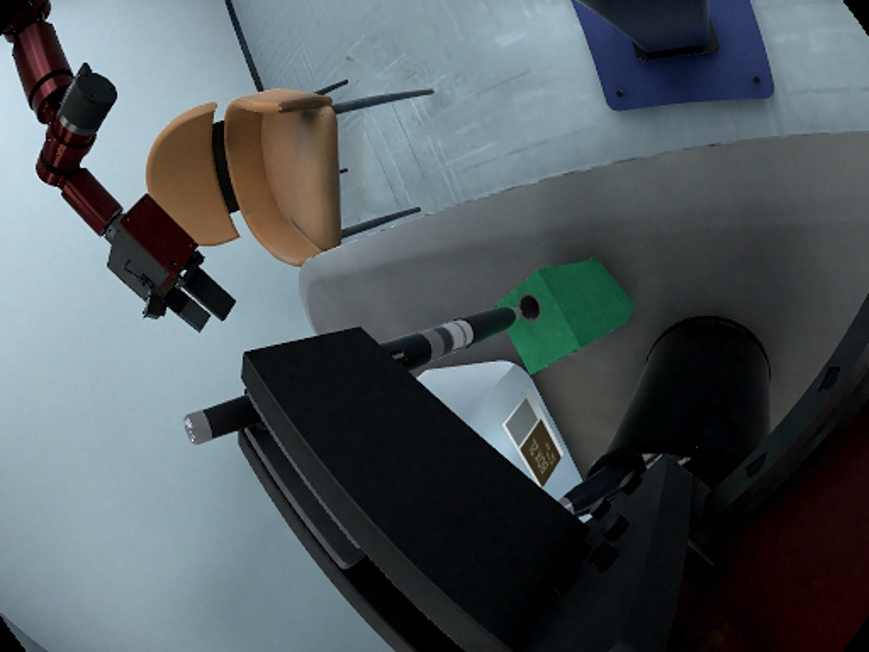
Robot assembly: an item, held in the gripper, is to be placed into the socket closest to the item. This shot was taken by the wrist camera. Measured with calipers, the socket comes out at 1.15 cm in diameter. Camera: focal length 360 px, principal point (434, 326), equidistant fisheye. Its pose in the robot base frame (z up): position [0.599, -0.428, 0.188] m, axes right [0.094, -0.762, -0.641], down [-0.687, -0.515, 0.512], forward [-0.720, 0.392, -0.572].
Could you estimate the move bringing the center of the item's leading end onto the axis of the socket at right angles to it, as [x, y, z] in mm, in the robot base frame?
[4.0, -2.8, 0.0]

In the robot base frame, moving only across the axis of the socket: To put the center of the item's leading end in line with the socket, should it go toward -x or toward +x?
+x

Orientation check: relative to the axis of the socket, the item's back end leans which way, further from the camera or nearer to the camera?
Nearer

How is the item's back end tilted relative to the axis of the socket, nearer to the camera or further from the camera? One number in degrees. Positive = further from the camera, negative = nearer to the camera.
-17

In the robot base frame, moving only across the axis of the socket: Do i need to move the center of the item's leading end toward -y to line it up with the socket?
Yes

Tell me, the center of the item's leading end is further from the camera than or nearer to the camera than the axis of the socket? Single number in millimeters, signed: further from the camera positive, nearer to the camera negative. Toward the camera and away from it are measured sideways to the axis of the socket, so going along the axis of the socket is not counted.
5

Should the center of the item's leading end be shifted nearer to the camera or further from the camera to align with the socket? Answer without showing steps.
Nearer

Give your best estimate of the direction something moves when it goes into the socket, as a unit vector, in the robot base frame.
[-0.18, -0.27, -0.95]
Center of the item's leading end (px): (519, 311)
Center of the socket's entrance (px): (529, 307)
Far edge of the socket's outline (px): (520, 310)
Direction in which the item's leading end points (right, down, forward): [0.59, -0.18, 0.79]
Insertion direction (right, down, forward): [0.79, -0.22, 0.57]
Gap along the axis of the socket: 2 mm
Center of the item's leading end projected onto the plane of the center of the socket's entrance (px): (522, 310)
